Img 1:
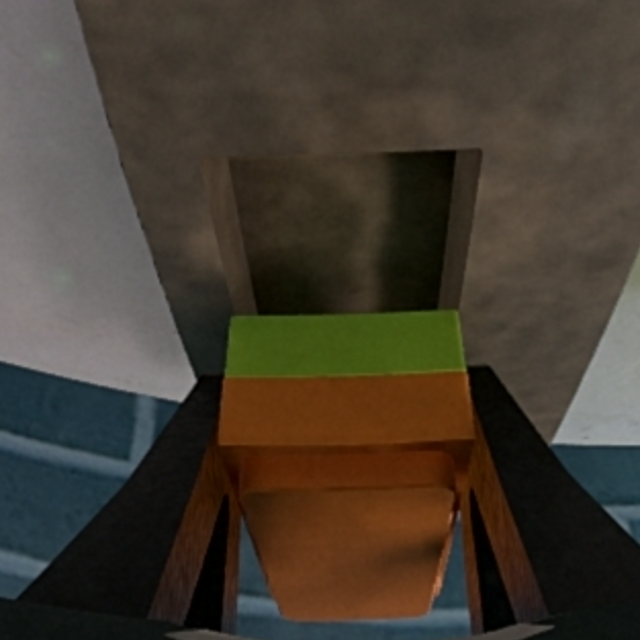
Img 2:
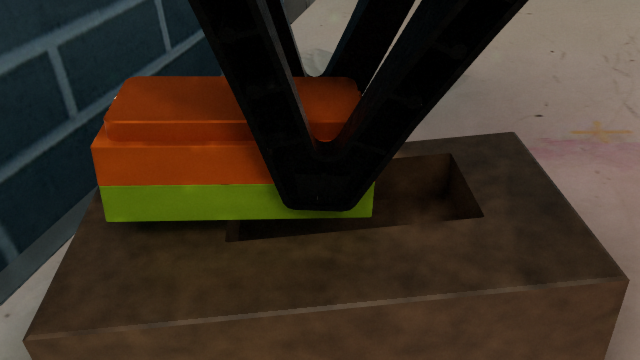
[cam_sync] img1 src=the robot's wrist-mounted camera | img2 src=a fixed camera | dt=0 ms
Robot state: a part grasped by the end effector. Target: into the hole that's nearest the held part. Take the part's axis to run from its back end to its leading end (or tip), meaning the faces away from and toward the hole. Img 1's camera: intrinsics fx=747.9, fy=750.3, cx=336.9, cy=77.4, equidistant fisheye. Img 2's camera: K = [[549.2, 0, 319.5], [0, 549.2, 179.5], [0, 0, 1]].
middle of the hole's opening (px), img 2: x=348, y=193
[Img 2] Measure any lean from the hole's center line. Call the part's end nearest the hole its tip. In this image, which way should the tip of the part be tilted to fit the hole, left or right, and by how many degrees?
Right, 6 degrees
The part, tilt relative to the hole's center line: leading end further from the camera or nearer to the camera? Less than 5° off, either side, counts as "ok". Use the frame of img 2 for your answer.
ok
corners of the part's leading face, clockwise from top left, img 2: x=133, y=156, x=356, y=154, x=372, y=217, x=105, y=222
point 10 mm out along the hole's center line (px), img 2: x=346, y=161
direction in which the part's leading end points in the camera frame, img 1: [-0.01, -0.54, 0.84]
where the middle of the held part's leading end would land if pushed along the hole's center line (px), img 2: x=247, y=202
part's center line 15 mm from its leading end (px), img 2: x=241, y=133
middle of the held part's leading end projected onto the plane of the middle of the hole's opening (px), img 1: x=348, y=401
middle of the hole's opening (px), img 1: x=347, y=315
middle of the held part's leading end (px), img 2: x=244, y=184
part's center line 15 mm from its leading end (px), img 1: x=351, y=512
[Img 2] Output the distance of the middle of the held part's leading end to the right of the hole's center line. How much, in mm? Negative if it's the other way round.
-27.0
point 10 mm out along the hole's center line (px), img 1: x=348, y=377
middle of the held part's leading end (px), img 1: x=349, y=431
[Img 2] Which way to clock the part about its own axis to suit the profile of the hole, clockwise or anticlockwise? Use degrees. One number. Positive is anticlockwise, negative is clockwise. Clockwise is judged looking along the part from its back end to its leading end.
0
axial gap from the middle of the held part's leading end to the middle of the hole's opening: 5.7 mm
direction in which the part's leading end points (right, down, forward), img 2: [-0.03, 0.84, 0.54]
